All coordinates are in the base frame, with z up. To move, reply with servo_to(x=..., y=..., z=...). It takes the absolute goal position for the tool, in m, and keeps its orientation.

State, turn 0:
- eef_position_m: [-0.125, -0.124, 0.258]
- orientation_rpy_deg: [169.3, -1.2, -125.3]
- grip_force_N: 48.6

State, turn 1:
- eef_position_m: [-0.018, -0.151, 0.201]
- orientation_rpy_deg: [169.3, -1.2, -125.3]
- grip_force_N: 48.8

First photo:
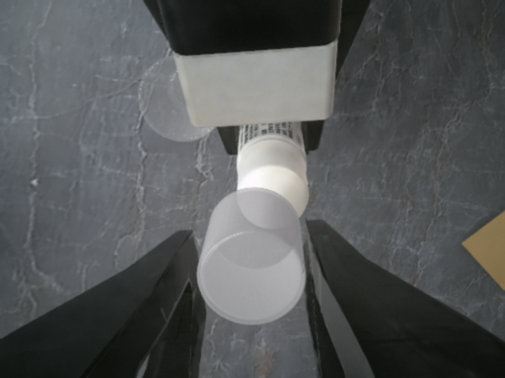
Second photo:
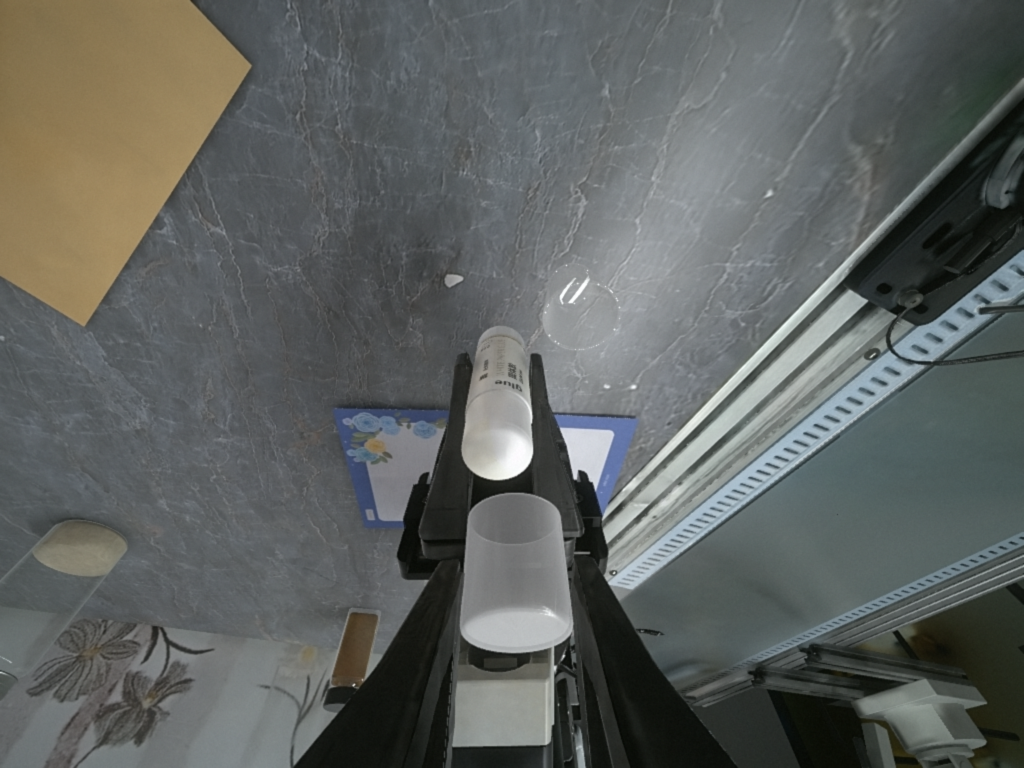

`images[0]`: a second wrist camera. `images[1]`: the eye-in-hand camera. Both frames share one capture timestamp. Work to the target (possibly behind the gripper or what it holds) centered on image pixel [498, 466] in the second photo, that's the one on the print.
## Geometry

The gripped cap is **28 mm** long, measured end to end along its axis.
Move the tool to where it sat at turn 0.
servo_to(x=-0.125, y=-0.124, z=0.258)
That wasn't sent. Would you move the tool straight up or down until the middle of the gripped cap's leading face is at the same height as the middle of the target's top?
servo_to(x=-0.018, y=-0.151, z=0.180)
